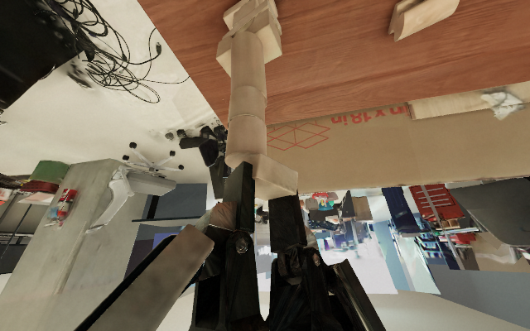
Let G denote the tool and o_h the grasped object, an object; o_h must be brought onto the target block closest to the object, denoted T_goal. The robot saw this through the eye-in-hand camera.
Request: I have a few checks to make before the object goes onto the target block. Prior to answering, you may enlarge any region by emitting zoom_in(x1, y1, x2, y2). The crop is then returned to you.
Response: zoom_in(200, 100, 350, 250)
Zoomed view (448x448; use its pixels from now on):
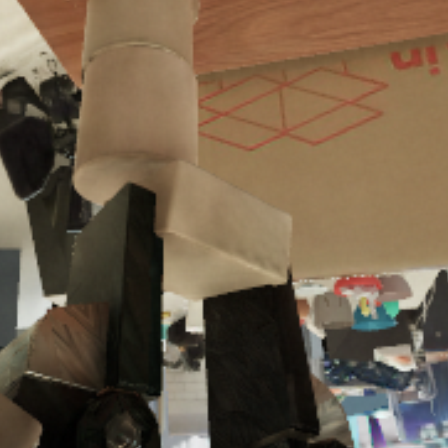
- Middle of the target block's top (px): (136, 187)
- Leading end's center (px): (195, 207)
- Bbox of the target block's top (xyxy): [72, 155, 198, 213]
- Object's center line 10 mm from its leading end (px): (187, 250)
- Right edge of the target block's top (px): (198, 187)
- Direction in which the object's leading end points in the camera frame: [0.16, -0.87, 0.46]
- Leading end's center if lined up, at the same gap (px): (134, 218)
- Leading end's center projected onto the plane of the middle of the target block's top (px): (194, 175)

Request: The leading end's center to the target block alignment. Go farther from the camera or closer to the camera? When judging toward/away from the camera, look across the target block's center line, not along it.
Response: Farther

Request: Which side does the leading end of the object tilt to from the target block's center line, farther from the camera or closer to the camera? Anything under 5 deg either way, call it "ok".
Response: ok

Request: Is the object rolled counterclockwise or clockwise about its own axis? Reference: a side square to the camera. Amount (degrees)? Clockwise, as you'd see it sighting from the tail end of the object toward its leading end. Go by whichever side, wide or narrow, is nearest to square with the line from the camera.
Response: Clockwise, 33 deg

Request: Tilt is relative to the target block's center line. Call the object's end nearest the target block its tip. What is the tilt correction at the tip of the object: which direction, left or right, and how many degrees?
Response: Left, 10°
